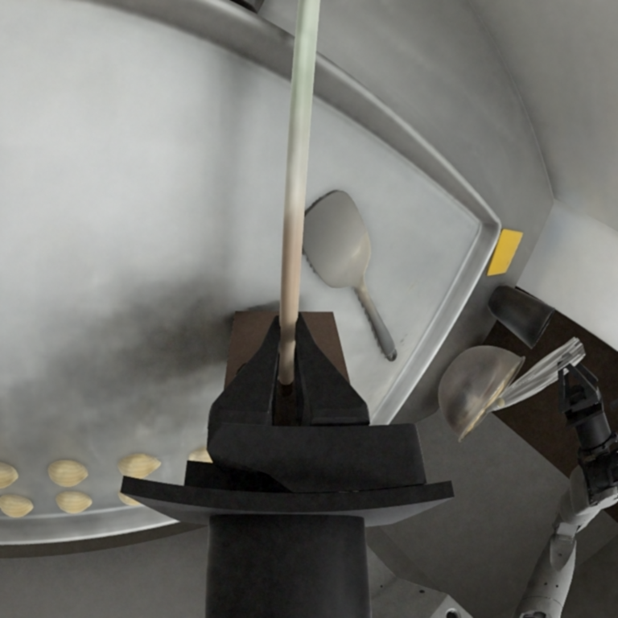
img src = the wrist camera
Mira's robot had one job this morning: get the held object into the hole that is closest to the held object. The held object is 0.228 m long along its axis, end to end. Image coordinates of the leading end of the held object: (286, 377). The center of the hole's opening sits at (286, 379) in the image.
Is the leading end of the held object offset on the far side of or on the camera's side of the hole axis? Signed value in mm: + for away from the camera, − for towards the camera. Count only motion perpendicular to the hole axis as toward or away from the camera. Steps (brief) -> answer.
Leading end at (286, 377), hole at (286, 379)
Gap along the axis ≈ 1.3 mm
Pushed straight in, it lands at (286, 378)
Its miss has a component of 0.3 px away from the camera
Scale that way ≈ 1.3 px/mm
Offset = 0.3 / 1.3 = 0.2 mm
=> 0.2

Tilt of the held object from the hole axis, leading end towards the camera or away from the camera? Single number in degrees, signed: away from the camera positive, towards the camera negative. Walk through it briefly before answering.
Leading end at (286, 377)
50 mm back along its center line: (289, 297)
If it were straight, that would be at (289, 304)
The difference has a component of 8.0 px away from the camera
At about 1.19 px/mm, that's 8.0 / 1.19 = 6.7 mm
Its back end leans asin(6.7 / 50) = 8° that way, so its leading end points towards the camera
=> -8

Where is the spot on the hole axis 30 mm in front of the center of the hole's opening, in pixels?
(288, 339)

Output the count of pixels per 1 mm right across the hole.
1.8

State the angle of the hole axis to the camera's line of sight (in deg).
42°

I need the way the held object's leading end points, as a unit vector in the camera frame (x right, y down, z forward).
[-0.07, 0.88, 0.47]
